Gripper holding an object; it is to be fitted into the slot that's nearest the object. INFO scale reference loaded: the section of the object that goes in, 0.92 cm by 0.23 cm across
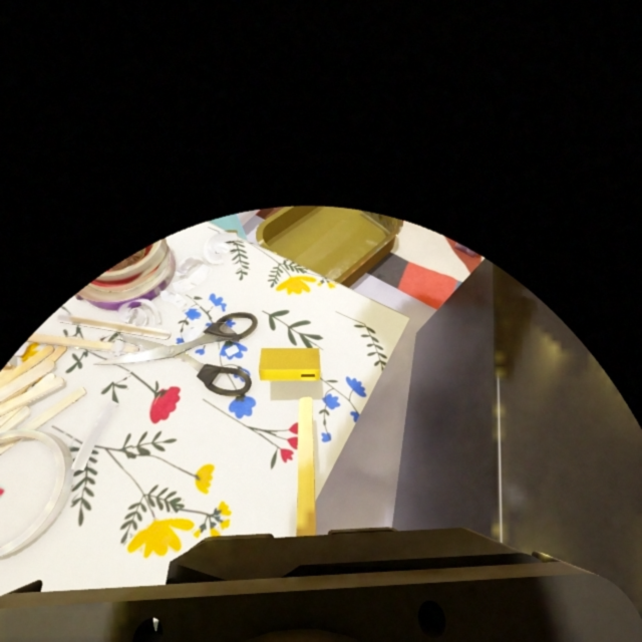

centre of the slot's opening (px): (308,375)
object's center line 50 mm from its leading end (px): (306,467)
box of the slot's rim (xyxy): [301, 374, 315, 377]
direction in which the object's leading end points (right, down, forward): [-0.05, -0.56, 0.83]
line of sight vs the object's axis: 49.3 deg
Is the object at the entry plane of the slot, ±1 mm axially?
no
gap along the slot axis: 17.8 mm
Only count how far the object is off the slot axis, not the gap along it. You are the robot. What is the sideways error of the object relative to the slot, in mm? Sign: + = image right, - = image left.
-2.1 mm
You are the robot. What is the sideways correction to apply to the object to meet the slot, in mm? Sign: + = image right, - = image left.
+2.1 mm
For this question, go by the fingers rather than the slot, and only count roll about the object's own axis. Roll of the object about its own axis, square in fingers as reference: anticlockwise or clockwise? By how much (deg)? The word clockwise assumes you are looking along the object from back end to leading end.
Hard to tell from this view: somewhere between 14.0 deg clockwise and 17.0 deg anticlockwise. I'd look again from closer, or from another side.
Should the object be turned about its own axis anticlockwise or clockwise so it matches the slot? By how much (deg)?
Hard to tell from this view: probably between 39.0 deg clockwise and 8.0 deg clockwise. A closer look or another angle would help.
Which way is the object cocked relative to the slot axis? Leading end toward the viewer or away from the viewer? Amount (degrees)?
away, 7.5 deg
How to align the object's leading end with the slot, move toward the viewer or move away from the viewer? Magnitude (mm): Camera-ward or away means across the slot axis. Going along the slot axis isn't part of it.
toward, 2.7 mm
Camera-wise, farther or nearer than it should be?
Farther
